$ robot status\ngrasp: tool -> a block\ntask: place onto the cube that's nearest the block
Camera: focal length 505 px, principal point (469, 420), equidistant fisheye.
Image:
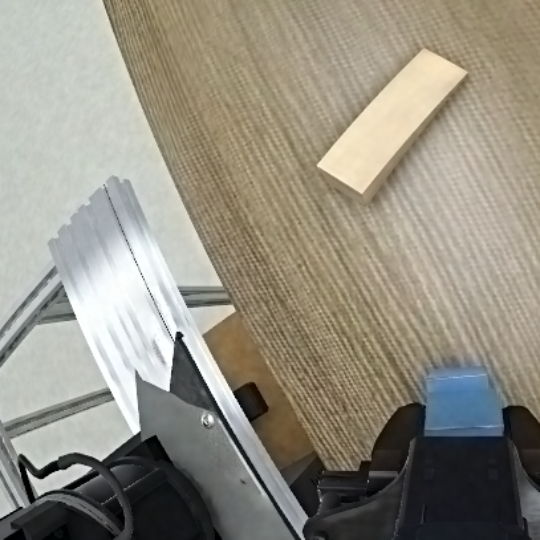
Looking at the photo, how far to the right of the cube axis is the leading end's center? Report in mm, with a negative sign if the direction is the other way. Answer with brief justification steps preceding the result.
Leading end at (465, 419), cube at (459, 407)
Gap along the axis ≈ 22.3 mm
Pushed straight on, it lands at (465, 408)
Its miss has a component of 5.8 px to the right
Scale that way ≈ 2.12 px/mm
Offset = 5.8 / 2.12 = 2.7 mm
Answer: 2.7

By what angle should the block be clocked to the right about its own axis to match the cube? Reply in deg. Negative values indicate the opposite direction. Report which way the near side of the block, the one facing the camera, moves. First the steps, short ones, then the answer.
Across its leading end, its midline runs from (430, 421) to (499, 418)
Matched to the cube, that would run from (430, 422) to (499, 416)
So it's rolled about 3° to the right
Answer: -3

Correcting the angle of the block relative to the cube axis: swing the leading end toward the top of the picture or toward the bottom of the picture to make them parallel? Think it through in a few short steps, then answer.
Leading end at (465, 419)
10 mm back along its center line: (465, 432)
If it were straight, that would be at (464, 425)
The difference has a component of 6.9 px toward the bottom of the picture
At about 2.36 px/mm, that's 6.9 / 2.36 = 2.9 mm
Its rear end leans asin(2.9 / 10) = 17° that way, so its leading end points toward the top of the picture
Answer: Down

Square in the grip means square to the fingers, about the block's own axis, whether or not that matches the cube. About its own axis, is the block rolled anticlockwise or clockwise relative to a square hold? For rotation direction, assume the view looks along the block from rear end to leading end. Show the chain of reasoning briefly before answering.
Across its leading end, its midline runs from (430, 421) to (499, 418)
Square in the fingers, that would run from (430, 419) to (499, 419)
So it's rolled about 3° anticlockwise
Answer: Anticlockwise

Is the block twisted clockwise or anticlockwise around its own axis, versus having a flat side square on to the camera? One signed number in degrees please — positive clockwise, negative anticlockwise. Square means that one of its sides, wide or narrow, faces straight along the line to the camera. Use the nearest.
-3
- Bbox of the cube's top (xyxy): [425, 372, 493, 441]
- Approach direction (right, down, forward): [0.00, -0.24, 0.97]
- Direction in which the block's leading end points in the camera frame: [-0.01, -0.51, 0.86]
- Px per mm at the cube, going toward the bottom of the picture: 2.1
